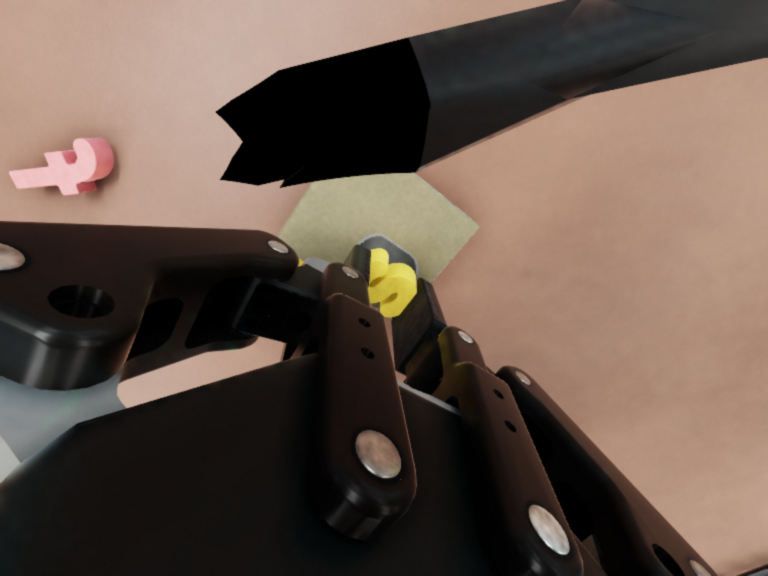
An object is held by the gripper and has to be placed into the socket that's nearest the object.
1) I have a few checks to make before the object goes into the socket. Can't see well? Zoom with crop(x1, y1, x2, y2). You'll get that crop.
crop(310, 210, 460, 360)
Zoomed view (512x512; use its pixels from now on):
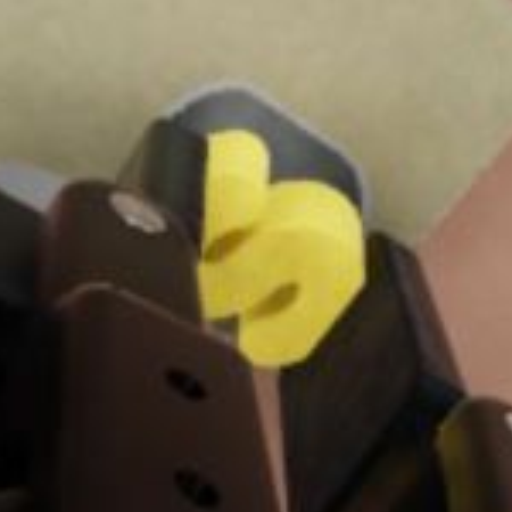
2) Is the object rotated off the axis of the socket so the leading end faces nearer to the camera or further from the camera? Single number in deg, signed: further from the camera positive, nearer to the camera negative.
-7
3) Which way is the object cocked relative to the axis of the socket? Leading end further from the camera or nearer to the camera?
nearer
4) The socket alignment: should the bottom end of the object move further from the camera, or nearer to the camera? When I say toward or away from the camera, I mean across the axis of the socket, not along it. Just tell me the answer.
nearer
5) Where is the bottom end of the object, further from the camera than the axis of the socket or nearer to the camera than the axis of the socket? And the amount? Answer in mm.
further, 2.7 mm
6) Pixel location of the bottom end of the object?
(254, 226)
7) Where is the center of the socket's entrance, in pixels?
(250, 197)
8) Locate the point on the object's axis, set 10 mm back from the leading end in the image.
(251, 271)
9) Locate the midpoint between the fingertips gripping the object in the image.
(245, 251)
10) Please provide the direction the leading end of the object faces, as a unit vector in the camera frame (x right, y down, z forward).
[0.04, -0.52, 0.85]
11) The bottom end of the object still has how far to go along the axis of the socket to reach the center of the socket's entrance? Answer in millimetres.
2.6 mm
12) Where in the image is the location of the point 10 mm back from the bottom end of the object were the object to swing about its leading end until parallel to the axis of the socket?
(258, 261)
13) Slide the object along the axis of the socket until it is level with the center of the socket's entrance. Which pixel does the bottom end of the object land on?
(253, 218)
